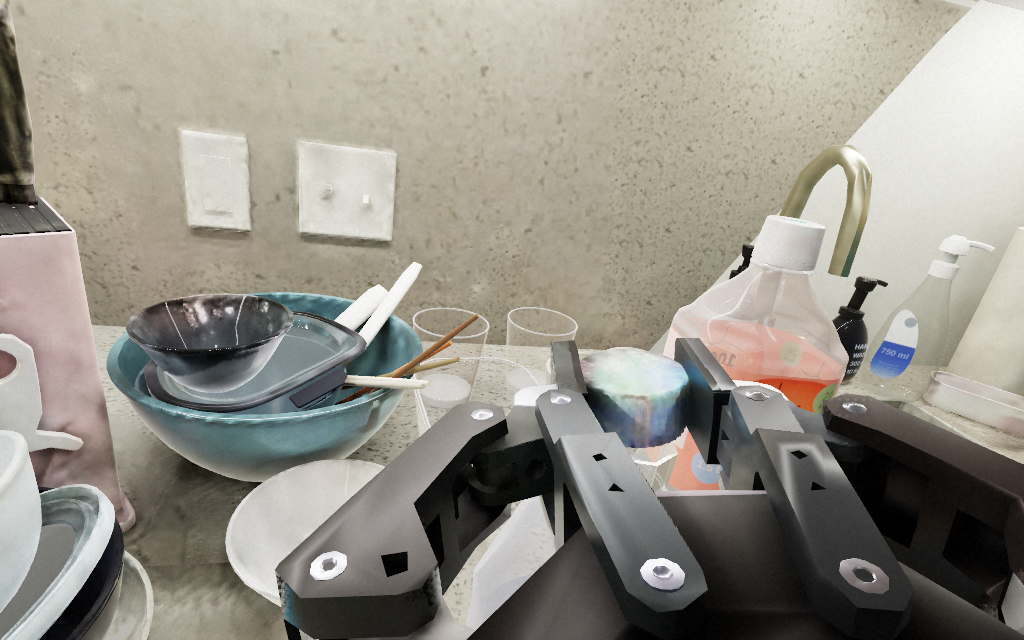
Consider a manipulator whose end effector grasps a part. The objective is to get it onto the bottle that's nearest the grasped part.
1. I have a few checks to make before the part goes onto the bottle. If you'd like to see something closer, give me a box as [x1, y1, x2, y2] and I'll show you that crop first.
[520, 300, 720, 500]
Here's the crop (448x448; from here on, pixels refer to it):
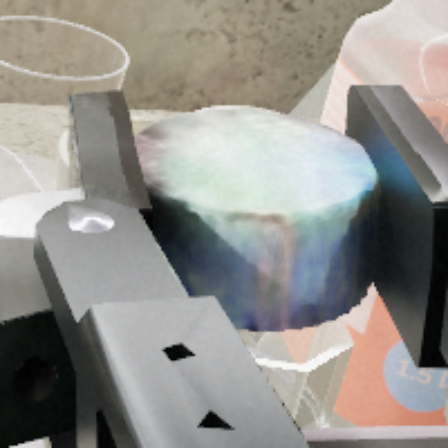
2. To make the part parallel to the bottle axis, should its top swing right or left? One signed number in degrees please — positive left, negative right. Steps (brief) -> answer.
Lower end at (242, 263)
10 mm back along its center line: (246, 197)
If it were straight, that would be at (259, 199)
The difference has a component of 12.8 px left
At about 7.75 px/mm, that's 12.8 / 7.75 = 1.7 mm
Its top leans asin(1.7 / 10) = 10° that way, so its lower end points right
Answer: -10
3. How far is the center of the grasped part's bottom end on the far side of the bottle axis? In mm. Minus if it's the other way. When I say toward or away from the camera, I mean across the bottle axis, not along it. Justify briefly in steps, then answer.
Lower end at (242, 263), bottle at (249, 305)
Gap along the axis ≈ 5.3 mm
Pushed straight on, it lands at (233, 295)
Its miss has a component of 5.2 px away from the camera
Scale that way ≈ 3.77 px/mm
Offset = 5.2 / 3.77 = 1.4 mm
Answer: 1.4
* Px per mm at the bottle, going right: 7.6
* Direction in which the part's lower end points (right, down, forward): [0.02, 0.94, 0.35]
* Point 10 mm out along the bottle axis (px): (266, 243)
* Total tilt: 10 degrees
